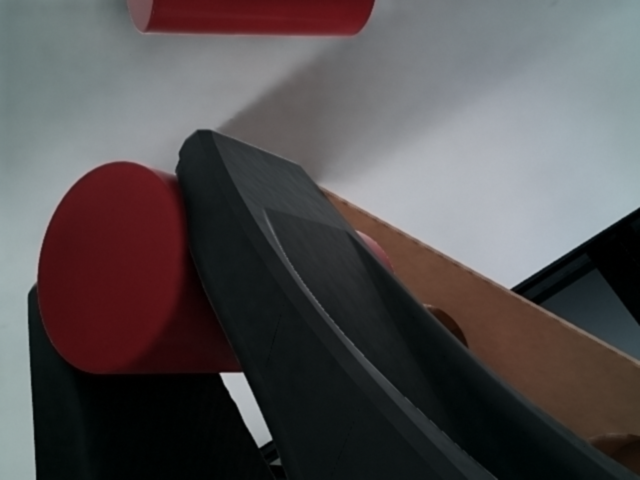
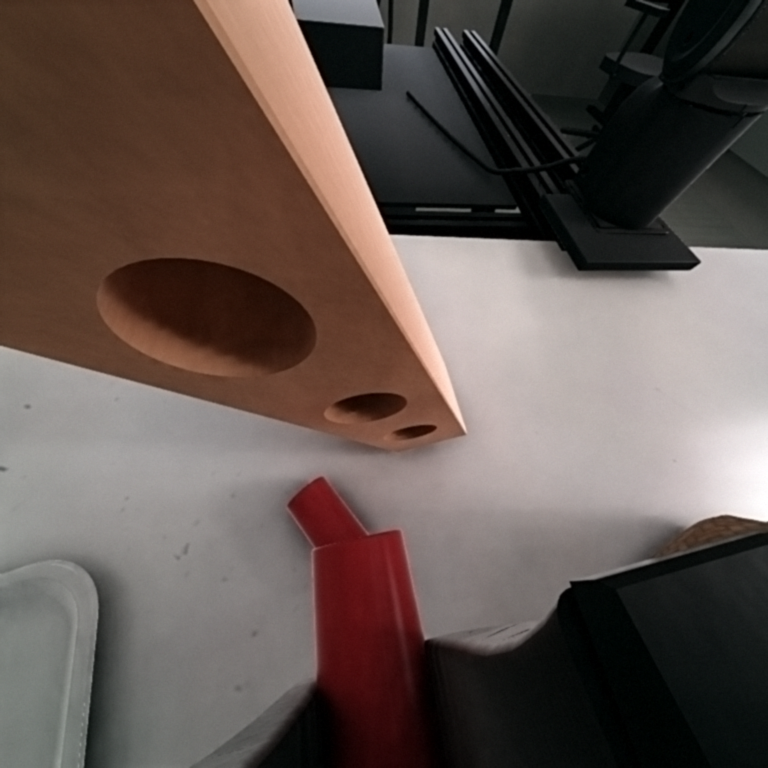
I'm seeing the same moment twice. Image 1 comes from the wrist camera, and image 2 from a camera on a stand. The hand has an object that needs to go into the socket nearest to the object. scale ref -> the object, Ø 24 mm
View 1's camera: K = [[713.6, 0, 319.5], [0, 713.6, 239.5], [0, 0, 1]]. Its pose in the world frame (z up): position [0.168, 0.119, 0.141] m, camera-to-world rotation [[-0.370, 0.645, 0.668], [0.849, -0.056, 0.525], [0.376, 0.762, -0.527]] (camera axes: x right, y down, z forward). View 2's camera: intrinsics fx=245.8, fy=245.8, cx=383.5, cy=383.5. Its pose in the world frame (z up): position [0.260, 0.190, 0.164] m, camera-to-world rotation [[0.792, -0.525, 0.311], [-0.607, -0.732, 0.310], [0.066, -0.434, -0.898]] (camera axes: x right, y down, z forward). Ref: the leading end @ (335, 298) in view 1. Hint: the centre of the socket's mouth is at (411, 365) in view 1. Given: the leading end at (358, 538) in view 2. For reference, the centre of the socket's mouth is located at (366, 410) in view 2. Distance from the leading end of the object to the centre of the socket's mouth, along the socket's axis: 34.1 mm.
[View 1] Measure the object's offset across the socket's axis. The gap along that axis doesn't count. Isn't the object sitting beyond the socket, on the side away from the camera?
No
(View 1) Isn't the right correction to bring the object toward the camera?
No
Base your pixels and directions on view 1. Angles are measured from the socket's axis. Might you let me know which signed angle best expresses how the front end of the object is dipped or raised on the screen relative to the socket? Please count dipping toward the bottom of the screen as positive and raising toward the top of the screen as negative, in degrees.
-5°
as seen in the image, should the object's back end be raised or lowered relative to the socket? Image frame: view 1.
it should be raised.
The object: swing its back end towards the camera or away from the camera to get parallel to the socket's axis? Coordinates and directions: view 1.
away
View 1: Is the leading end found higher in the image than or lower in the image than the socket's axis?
higher
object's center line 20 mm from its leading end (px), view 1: (262, 288)
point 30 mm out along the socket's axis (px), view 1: (327, 346)
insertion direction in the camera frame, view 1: [0.58, 0.25, 0.77]
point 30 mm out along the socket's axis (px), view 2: (383, 516)
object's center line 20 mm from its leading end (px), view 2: (370, 641)
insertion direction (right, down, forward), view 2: [-0.17, -0.89, 0.42]
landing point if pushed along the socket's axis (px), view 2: (344, 417)
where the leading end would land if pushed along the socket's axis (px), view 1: (429, 329)
